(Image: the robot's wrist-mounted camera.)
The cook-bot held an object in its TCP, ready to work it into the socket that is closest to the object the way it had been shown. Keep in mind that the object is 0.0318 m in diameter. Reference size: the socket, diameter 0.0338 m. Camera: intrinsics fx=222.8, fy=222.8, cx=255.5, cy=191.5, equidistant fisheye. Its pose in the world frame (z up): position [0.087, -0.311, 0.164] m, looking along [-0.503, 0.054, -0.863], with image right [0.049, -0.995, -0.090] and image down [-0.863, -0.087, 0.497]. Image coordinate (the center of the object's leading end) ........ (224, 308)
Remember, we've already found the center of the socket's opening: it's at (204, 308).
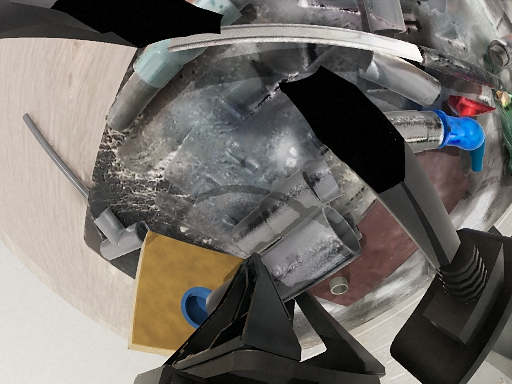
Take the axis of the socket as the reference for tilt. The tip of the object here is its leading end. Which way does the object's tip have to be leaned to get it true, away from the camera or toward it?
Away
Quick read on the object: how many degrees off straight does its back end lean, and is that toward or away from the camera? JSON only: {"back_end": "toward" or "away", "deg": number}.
{"back_end": "away", "deg": 2}
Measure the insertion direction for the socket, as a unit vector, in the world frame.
[-0.85, 0.52, 0.00]
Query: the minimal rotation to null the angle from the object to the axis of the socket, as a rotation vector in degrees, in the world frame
[0, 0, 4]
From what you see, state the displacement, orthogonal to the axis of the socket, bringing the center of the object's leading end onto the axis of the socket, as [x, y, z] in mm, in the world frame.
[4.1, 6.6, -5.8]
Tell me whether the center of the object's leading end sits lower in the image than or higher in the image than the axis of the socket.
lower
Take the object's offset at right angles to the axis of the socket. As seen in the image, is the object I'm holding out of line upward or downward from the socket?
downward
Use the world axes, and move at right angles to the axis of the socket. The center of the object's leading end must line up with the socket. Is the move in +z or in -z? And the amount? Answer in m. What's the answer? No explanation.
-z, 0.0058 m
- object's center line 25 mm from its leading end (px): (244, 297)
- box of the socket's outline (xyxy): [185, 290, 222, 327]
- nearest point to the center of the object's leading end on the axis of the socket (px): (216, 298)
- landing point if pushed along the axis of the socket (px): (211, 317)
